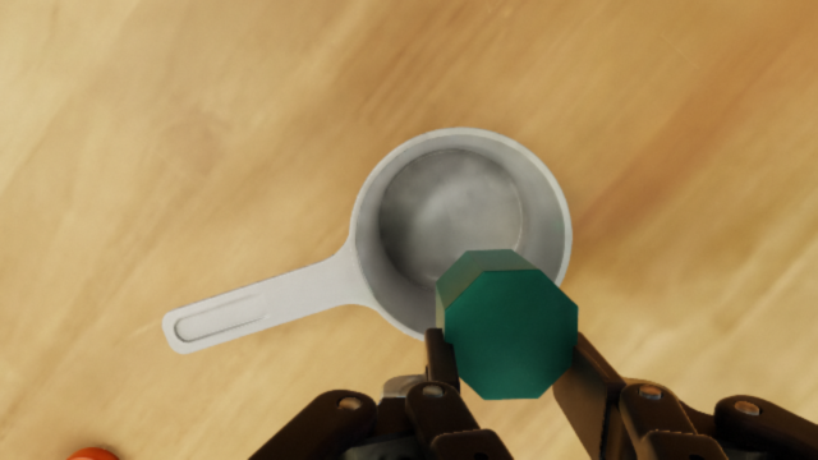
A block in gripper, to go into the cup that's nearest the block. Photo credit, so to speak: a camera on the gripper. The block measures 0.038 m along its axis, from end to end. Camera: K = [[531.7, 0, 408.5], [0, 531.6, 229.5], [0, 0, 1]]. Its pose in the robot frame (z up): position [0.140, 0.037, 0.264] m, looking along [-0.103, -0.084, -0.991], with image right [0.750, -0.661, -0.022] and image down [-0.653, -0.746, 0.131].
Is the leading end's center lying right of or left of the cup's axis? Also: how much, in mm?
8.8 mm right
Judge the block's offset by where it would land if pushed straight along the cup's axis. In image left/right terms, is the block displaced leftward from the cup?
No
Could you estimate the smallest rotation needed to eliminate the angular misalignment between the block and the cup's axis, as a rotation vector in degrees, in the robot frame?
[-1, -2, 0]
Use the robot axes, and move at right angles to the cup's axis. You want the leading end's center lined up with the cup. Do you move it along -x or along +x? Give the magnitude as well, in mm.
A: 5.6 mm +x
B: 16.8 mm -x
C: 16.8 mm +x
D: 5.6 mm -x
A
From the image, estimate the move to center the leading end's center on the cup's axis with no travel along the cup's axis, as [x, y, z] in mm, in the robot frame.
[5.6, 19.6, 0.0]
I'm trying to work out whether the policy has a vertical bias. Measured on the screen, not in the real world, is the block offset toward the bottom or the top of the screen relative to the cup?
Bottom
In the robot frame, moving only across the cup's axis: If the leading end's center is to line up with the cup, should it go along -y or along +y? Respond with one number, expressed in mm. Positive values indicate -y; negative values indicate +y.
-19.6
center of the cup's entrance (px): [460, 240]
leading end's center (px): [489, 302]
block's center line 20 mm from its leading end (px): [499, 317]
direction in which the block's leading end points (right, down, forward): [-0.02, -0.11, 0.99]
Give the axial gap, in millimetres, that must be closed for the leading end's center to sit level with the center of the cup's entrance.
Unclear from nearly end-on: roughly 6 to 28 mm. A look from the side would help.
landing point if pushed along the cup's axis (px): [481, 287]
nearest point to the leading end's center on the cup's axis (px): [464, 250]
